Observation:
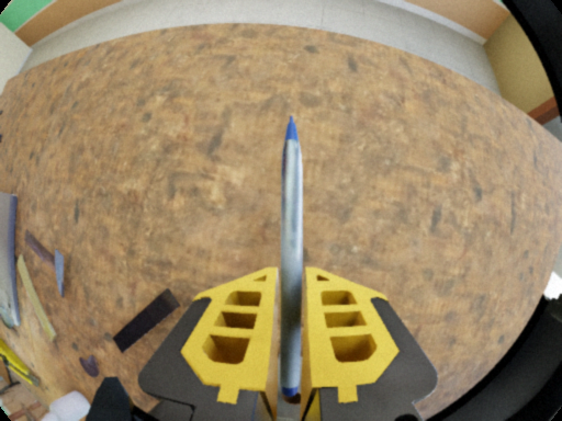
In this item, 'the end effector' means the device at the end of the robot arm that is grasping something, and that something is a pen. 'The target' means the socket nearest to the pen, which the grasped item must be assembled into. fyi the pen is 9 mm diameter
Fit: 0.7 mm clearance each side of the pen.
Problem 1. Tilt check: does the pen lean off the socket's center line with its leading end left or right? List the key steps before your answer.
Leading end at (289, 393)
50 mm back along its center line: (291, 303)
If it were straight, that would be at (310, 304)
The difference has a component of 18.4 px left
At about 2.31 px/mm, that's 18.4 / 2.31 = 8.0 mm
Its back end leans asin(8.0 / 50) = 9° that way, so its leading end points right
=> right
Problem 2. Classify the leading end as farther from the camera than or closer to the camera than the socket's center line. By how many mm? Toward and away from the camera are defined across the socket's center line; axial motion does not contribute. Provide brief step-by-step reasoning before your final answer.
Leading end at (289, 393), socket at (293, 397)
Gap along the axis ≈ 2.3 mm
Pushed straight in, it lands at (288, 396)
Its miss has a component of 0.5 px farther from the camera
Scale that way ≈ 1.15 px/mm
Offset = 0.5 / 1.15 = 0.4 mm
=> farther, 0.4 mm
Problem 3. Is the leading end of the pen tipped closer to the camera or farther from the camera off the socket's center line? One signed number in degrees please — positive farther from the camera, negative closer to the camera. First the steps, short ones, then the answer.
If it were straight, the pen would be seen about 52° from end-on
It's seen about 50° from end-on
Its back end leans 52 - 50 = 2° closer to the camera, so its leading end points farther from the camera
=> 2
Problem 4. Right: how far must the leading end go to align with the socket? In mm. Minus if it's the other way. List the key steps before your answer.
Leading end at (289, 393), socket at (293, 397)
Gap along the axis ≈ 2.3 mm
Pushed straight in, it lands at (288, 396)
Its miss has a component of 5.4 px left
Scale that way ≈ 2.01 px/mm
Offset = 5.4 / 2.01 = 2.7 mm
=> 2.7
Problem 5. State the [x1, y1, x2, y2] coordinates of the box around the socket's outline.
[283, 391, 303, 404]
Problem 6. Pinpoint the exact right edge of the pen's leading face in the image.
(297, 393)
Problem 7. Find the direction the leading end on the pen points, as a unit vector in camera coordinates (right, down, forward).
[0.00, 1.00, -0.07]
